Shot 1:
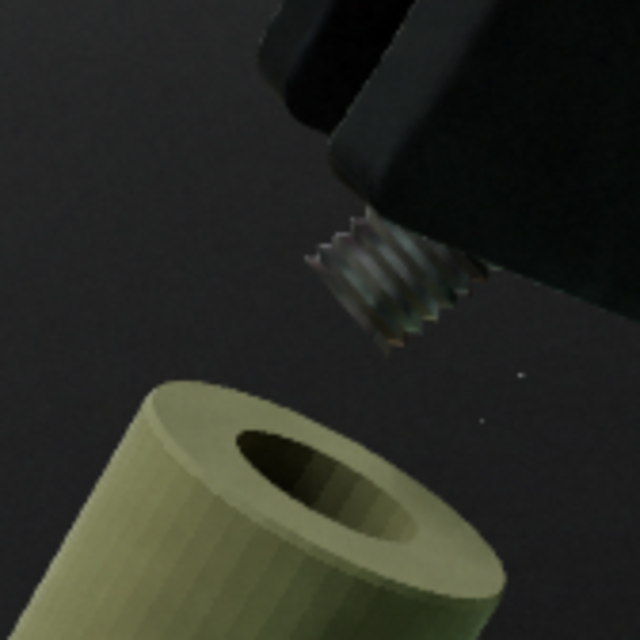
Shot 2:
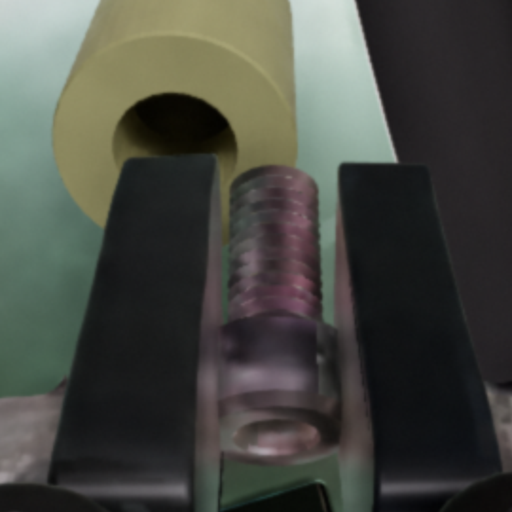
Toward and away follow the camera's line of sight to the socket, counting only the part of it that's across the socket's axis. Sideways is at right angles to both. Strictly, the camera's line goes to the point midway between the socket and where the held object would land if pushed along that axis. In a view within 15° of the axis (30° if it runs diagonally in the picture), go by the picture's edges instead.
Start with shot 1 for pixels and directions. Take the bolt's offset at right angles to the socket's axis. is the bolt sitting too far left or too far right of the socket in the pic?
too far left
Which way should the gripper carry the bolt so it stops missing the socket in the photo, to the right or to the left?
It should carry it to the right.
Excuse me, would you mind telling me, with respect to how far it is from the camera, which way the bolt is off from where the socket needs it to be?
Too far from the camera
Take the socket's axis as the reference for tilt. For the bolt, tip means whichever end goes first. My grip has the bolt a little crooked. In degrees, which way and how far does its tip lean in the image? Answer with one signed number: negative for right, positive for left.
21°
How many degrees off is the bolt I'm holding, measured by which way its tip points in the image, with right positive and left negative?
-21°
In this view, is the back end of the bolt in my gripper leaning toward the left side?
No
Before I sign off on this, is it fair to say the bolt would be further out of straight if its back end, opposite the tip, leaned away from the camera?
Yes
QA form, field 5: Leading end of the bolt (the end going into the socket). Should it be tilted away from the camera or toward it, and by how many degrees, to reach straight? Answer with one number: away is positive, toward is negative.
13°
